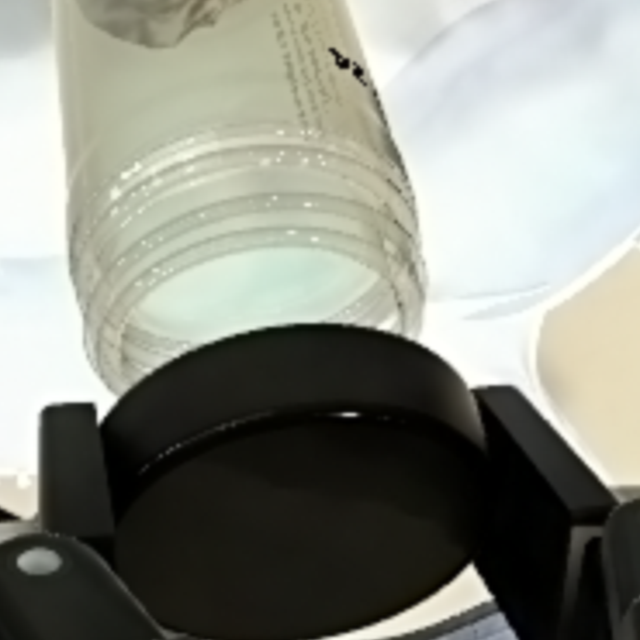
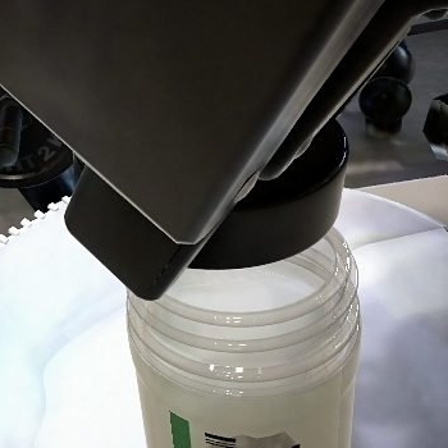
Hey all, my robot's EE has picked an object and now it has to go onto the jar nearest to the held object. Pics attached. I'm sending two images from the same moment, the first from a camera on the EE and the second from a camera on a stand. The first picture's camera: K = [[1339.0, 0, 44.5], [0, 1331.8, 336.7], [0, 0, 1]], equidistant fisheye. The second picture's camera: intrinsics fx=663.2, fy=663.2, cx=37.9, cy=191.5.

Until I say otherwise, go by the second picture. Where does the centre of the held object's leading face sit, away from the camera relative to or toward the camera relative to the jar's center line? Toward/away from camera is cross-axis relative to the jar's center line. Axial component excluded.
away
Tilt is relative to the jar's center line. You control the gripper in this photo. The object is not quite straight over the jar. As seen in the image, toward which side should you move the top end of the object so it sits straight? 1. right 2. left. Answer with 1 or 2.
2
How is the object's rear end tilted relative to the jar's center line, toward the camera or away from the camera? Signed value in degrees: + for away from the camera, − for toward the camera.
-2
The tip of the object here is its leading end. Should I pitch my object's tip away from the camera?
No.
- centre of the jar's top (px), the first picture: (263, 347)
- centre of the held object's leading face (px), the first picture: (284, 459)
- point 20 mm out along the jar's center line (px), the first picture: (287, 480)
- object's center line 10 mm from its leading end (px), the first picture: (296, 523)
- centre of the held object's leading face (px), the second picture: (201, 189)
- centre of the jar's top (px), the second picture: (235, 248)
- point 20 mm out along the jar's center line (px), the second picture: (232, 162)
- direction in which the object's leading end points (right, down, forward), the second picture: [0.09, 0.84, 0.54]
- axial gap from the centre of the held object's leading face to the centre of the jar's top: 13.4 mm
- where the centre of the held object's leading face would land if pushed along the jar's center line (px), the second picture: (205, 244)
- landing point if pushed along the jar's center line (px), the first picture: (269, 374)
